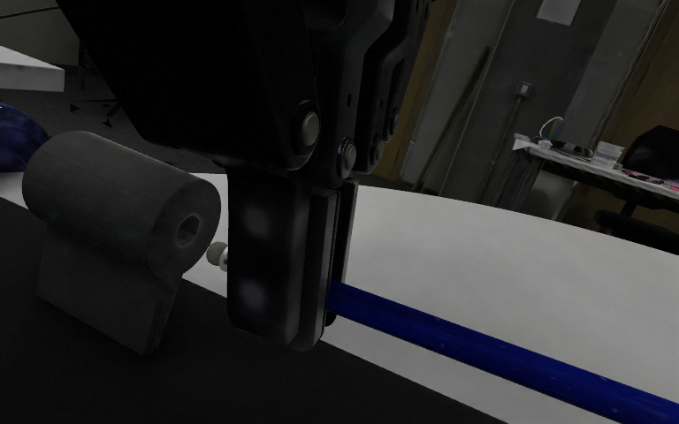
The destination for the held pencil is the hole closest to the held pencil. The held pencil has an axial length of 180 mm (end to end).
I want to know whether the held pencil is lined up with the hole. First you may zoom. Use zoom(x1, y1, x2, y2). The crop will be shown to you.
zoom(150, 180, 250, 280)
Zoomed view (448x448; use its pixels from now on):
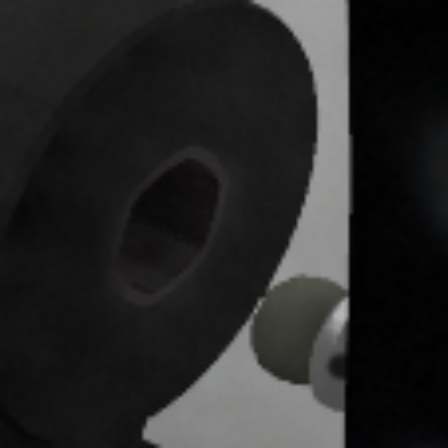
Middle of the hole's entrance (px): x=170, y=226
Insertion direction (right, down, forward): [-0.90, -0.36, 0.24]
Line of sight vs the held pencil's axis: 59 degrees
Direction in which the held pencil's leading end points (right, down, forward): [-0.92, -0.28, 0.28]
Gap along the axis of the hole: 6.5 mm
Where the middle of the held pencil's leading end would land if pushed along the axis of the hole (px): x=171, y=271
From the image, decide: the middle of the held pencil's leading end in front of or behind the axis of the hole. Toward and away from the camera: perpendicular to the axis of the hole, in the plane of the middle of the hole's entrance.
Behind
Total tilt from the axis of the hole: 5 degrees
